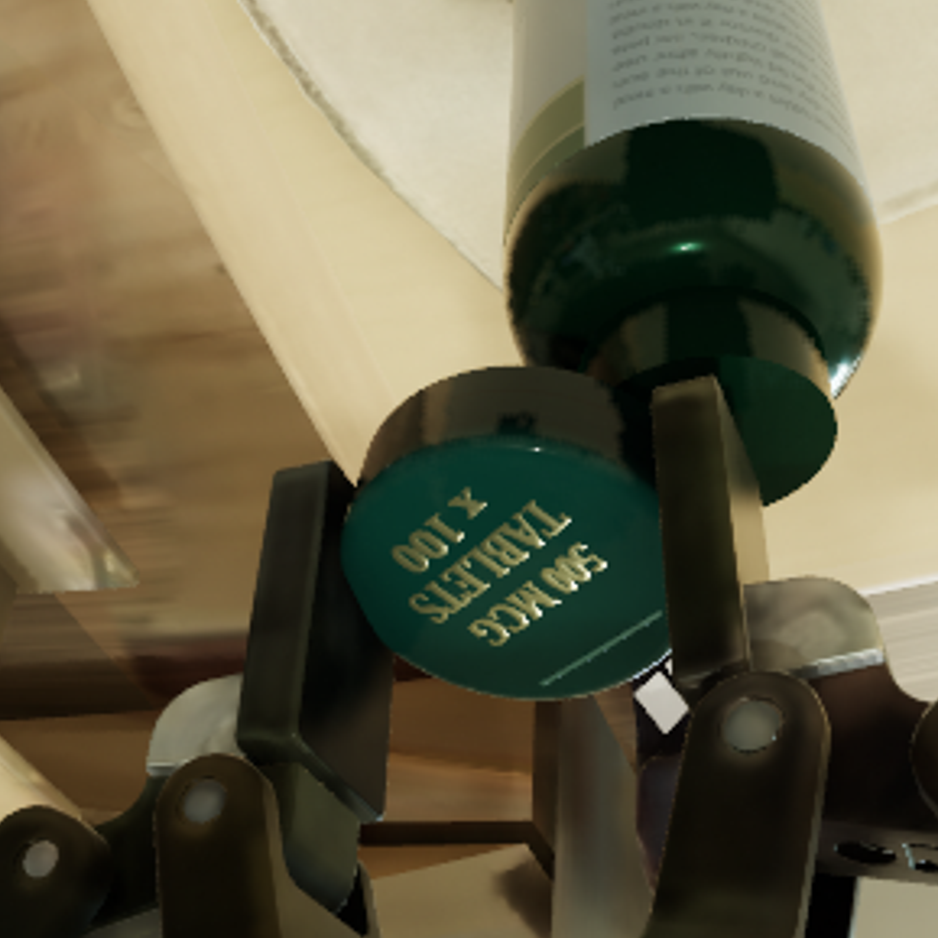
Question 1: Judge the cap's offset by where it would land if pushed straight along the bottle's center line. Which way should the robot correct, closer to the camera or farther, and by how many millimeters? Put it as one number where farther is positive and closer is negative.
-1.7 mm

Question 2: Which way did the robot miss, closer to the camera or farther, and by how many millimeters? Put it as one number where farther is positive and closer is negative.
+1.7 mm

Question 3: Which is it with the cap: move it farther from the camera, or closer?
Move it closer to the camera, 1.7 mm.

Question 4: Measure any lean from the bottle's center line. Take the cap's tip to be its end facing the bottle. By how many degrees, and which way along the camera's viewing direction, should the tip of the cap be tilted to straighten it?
13° toward the camera

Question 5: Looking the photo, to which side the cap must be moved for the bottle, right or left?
Right

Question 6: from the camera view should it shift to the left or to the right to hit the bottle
to the right

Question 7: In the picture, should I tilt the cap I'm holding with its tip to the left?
Yes

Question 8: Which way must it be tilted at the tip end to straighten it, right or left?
left
